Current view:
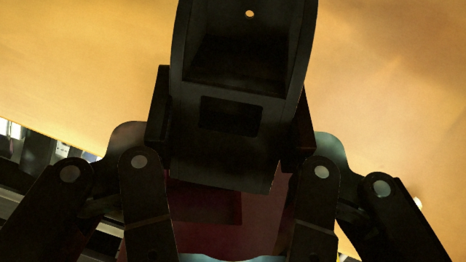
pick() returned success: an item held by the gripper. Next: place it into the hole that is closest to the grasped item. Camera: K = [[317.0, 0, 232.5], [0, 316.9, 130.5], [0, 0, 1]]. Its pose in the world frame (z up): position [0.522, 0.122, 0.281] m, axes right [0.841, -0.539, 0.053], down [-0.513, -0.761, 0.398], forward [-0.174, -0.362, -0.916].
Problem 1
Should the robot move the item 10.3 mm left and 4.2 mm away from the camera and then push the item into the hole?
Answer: No. Twist the item 8° counterclockwise, as seen from its back end. Then make that move, and guide it straight in.
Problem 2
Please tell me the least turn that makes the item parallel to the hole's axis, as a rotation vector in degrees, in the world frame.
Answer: [0, 0, 0]
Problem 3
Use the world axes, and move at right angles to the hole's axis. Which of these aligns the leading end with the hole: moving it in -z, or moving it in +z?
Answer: -z
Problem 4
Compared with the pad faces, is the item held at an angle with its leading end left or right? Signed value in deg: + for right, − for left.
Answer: -2
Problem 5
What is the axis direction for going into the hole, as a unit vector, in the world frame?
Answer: [-0.61, -0.73, -0.29]
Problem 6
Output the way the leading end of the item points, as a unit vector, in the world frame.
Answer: [-0.61, -0.74, -0.29]
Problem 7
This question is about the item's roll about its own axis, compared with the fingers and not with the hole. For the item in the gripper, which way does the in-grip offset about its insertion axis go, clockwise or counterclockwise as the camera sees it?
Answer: clockwise
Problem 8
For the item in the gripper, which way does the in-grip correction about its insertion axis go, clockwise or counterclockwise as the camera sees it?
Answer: counterclockwise
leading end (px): [225, 153]
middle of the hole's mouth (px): [201, 187]
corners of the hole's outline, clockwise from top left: [166, 155], [239, 161], [242, 225], [153, 219]
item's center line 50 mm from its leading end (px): [239, 63]
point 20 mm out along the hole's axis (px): [203, 163]
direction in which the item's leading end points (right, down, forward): [-0.13, 0.76, 0.64]
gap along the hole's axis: 33.7 mm
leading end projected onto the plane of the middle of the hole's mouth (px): [218, 195]
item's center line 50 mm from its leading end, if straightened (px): [241, 63]
